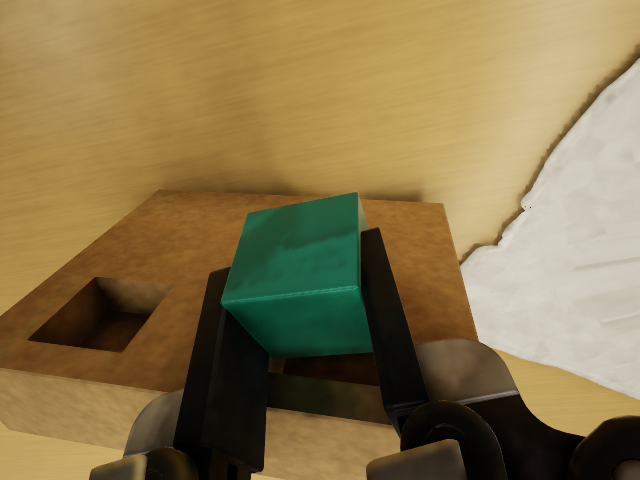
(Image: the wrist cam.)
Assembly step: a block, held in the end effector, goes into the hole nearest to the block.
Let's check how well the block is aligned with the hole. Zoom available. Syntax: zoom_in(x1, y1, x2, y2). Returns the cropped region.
zoom_in(160, 120, 490, 450)
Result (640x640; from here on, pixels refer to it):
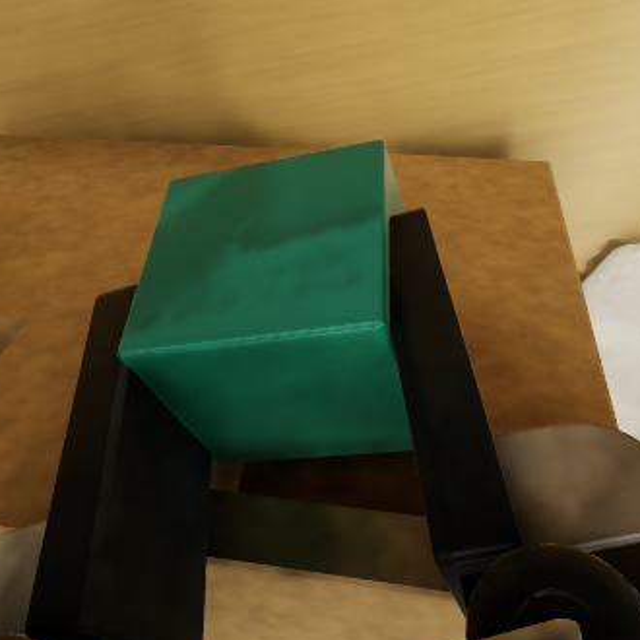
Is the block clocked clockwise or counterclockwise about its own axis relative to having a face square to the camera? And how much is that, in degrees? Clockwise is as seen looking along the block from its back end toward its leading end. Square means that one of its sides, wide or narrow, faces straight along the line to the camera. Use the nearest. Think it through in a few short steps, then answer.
Across its leading end, its midline runs from x=231, y=375 to x=429, y=354
Square to the camera, that would run from x=235, y=416 to x=416, y=315
So it's rolled about 28° clockwise
So: Clockwise, 28 deg
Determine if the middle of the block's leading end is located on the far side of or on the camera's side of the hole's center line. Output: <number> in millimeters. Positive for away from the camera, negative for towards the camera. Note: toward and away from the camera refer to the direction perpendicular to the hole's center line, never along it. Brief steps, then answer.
Leading end at x=326, y=365, hole at x=333, y=416
Gap along the axis ≈ 7.2 mm
Pushed straight in, it lands at x=327, y=400
Its miss has a component of 15.6 px away from the camera
Scale that way ≈ 5.31 px/mm
Offset = 15.6 / 5.31 = 2.9 mm
So: +2.9
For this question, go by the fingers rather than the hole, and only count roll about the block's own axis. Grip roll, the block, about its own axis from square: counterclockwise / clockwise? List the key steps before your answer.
Across its leading end, its midline runs from x=231, y=375 to x=429, y=354
Square in the fingers, that would run from x=230, y=387 to x=428, y=342
So it's rolled about 8° clockwise
So: Clockwise
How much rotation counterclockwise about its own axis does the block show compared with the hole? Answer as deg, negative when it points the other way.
+3
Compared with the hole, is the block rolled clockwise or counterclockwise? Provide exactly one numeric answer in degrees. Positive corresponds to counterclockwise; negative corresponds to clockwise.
+3
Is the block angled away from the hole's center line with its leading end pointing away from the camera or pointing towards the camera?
Away
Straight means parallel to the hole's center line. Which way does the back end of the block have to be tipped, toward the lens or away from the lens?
Away from the lens
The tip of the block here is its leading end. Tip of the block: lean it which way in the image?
Left
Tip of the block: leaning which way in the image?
Right
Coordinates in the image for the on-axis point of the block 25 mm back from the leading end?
x=265, y=252
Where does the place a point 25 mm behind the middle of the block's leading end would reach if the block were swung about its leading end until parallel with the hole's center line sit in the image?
x=323, y=215
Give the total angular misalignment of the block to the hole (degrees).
20 deg
